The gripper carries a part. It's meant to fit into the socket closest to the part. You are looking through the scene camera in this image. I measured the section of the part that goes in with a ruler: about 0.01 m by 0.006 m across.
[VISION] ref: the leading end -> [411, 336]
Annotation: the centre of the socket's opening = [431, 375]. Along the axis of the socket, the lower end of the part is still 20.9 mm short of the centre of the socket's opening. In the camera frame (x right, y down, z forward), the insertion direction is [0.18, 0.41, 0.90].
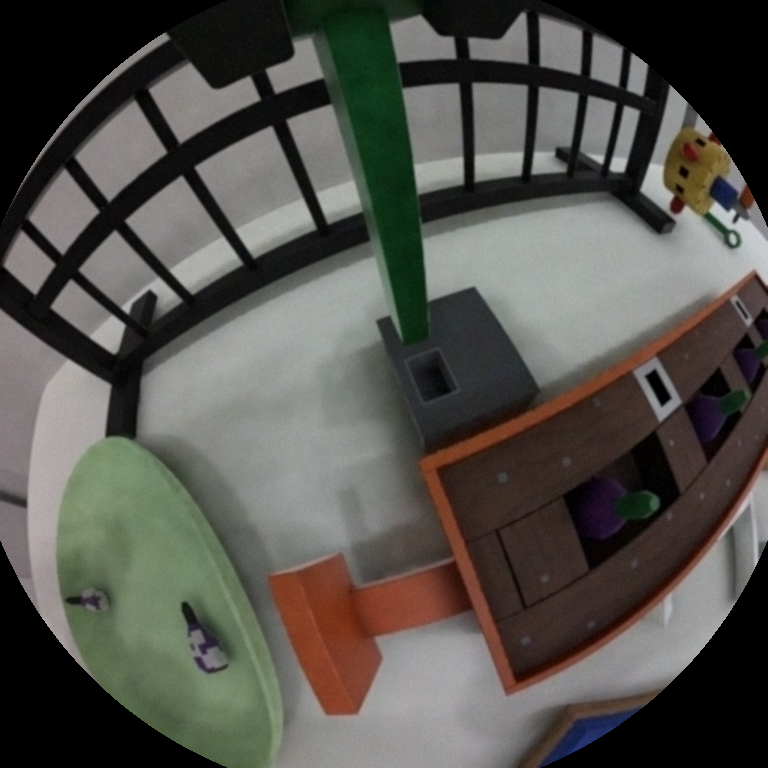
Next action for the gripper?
Move the part 4.0 mm to the right. Then guide it straight in.
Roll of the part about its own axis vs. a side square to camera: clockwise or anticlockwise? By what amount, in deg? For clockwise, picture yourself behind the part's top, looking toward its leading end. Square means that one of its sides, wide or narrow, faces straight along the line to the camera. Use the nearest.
13.3° anticlockwise
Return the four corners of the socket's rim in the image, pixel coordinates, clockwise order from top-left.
[406, 361], [438, 349], [458, 389], [423, 403]
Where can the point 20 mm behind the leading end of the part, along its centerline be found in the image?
[400, 273]
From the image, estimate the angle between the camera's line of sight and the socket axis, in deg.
25.8
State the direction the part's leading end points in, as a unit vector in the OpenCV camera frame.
[0.17, 0.42, 0.89]
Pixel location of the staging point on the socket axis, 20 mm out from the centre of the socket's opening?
[428, 337]
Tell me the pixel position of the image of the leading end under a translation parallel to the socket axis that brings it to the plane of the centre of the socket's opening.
[417, 375]
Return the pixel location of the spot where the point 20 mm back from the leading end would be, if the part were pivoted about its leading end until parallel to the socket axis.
[399, 274]
